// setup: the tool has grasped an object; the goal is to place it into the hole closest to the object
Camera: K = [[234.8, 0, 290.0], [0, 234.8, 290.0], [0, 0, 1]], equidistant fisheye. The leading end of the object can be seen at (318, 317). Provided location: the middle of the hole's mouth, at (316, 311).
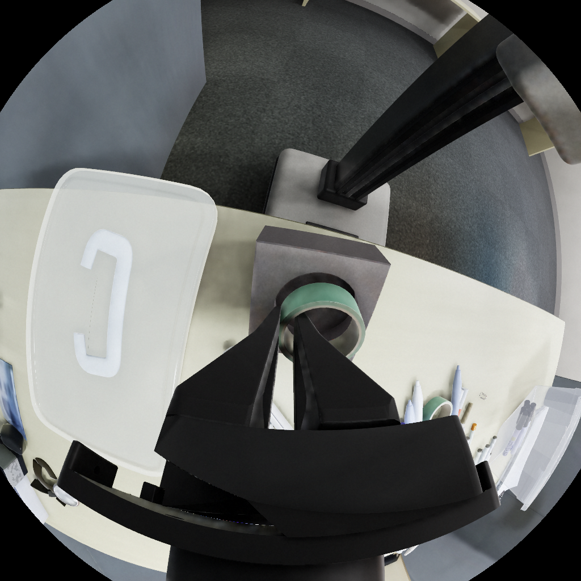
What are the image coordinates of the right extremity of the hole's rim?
(358, 306)
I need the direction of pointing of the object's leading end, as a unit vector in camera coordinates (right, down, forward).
[0.02, -0.50, 0.87]
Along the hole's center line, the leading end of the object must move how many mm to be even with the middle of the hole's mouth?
3 mm
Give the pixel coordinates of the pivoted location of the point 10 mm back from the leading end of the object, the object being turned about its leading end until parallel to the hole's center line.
(320, 329)
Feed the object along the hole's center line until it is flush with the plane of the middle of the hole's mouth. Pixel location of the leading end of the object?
(318, 314)
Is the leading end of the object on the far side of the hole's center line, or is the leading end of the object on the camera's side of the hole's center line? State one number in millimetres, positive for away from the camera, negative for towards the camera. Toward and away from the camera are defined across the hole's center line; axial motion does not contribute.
2
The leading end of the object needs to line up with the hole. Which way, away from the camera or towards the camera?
towards
